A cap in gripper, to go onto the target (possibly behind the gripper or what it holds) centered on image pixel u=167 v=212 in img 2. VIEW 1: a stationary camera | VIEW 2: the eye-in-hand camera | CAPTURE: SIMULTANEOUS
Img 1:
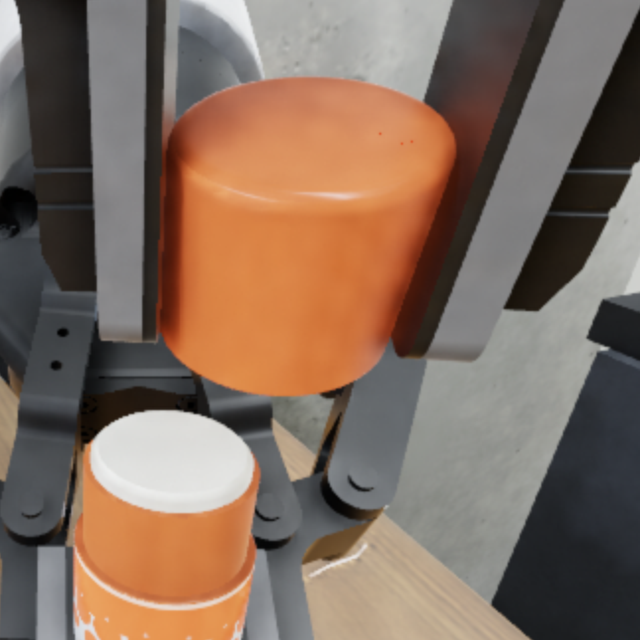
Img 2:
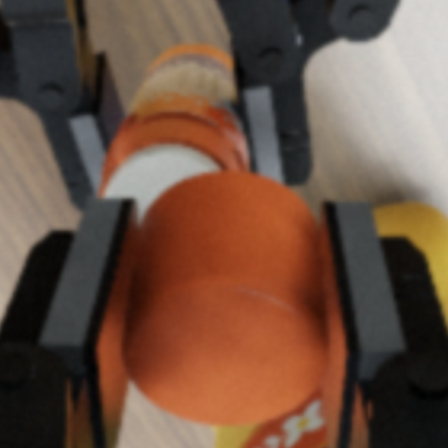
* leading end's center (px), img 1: x=268, y=318
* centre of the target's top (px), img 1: x=170, y=447
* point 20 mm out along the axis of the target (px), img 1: x=179, y=316
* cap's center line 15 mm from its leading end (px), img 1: x=289, y=213
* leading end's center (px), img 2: x=228, y=246
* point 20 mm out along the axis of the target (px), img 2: x=156, y=256
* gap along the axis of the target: 20 mm
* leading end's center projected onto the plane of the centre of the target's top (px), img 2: x=231, y=204
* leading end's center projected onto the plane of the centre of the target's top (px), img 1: x=249, y=447

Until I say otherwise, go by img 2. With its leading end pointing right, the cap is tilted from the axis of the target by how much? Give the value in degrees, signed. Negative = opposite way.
-3

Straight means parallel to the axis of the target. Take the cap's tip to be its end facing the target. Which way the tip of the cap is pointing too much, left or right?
It points too much to the left.

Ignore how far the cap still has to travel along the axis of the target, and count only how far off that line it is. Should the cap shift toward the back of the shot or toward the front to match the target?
Toward the back

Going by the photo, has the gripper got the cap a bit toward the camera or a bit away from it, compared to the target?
A bit toward the camera, 3 mm.

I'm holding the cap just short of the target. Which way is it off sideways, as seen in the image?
Right.

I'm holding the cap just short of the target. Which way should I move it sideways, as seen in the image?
Left.

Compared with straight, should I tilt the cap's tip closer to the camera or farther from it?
Farther from the camera.

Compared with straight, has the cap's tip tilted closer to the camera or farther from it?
Closer to the camera.
